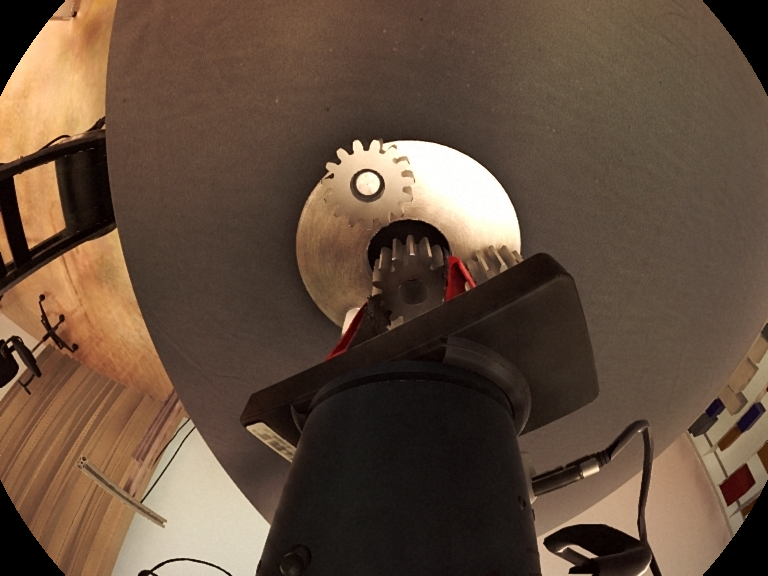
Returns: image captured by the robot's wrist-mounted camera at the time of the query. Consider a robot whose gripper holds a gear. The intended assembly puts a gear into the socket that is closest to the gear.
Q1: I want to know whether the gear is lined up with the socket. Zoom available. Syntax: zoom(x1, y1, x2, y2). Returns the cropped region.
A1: zoom(350, 200, 490, 340)
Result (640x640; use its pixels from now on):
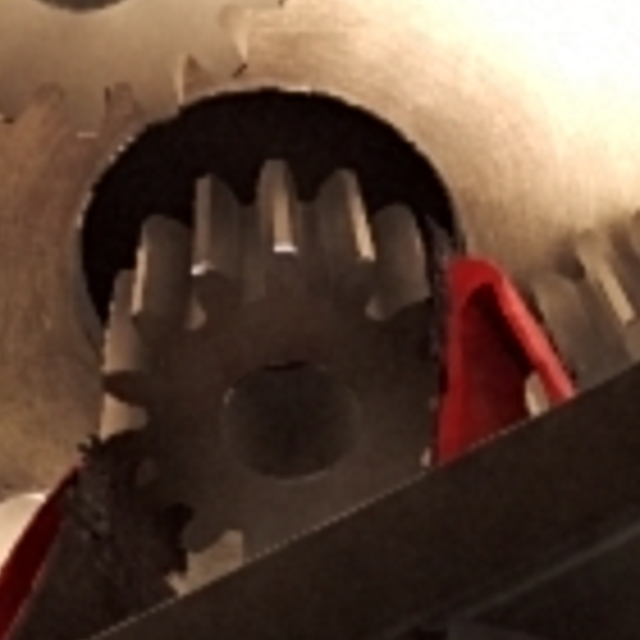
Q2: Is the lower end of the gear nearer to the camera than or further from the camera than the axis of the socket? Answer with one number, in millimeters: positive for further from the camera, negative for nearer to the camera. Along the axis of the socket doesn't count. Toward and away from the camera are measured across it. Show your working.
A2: Leading end at (281, 316), socket at (269, 276)
Gap along the axis ≈ 6.6 mm
Pushed straight in, it lands at (280, 293)
Its miss has a component of 17.3 px further from the camera
Scale that way ≈ 6.97 px/mm
Offset = 17.3 / 6.97 = 2.5 mm
=> 2.5
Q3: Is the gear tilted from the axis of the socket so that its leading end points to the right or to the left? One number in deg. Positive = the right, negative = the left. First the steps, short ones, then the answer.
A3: Leading end at (281, 316)
20 mm back along its center line: (287, 399)
If it were straight, that would be at (285, 397)
The difference has a component of 2.1 px to the right
At about 8.88 px/mm, that's 2.1 / 8.88 = 0.2 mm
Its back end leans asin(0.2 / 20) = 1° that way, so its leading end points to the left
=> -1
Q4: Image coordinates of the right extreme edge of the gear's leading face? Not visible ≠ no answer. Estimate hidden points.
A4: (449, 308)
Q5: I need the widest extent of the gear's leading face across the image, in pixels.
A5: 334
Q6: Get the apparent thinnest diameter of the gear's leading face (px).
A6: 295
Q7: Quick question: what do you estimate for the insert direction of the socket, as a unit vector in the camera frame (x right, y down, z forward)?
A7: [0.06, -0.51, 0.86]
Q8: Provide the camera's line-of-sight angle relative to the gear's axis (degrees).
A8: 28
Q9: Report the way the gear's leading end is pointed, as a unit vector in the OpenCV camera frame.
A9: [0.04, -0.52, 0.85]
